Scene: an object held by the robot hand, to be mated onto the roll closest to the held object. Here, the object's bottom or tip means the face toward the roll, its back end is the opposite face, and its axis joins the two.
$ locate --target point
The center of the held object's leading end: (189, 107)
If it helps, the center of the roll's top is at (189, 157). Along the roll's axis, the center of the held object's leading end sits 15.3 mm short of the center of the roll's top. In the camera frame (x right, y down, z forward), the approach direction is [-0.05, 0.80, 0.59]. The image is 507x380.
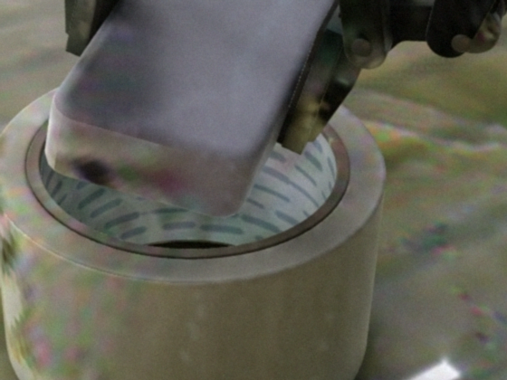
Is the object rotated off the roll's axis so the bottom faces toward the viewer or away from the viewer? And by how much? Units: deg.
Away, 17°
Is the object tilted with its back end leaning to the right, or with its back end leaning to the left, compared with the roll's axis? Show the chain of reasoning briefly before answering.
Bottom at (189, 107)
20 mm back along its center line: (204, 51)
If it were straight, that would be at (189, 34)
The difference has a component of 14.2 px to the right
At about 4.28 px/mm, that's 14.2 / 4.28 = 3.3 mm
Its back end leans asin(3.3 / 20) = 9° that way, so its bottom points to the left
Answer: Right
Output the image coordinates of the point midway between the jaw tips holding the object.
(192, 95)
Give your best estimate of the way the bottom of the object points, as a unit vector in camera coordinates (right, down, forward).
[-0.23, 0.58, 0.78]
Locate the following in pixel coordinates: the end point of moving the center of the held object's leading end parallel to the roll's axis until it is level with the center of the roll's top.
(189, 158)
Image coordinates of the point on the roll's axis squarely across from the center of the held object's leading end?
(190, 105)
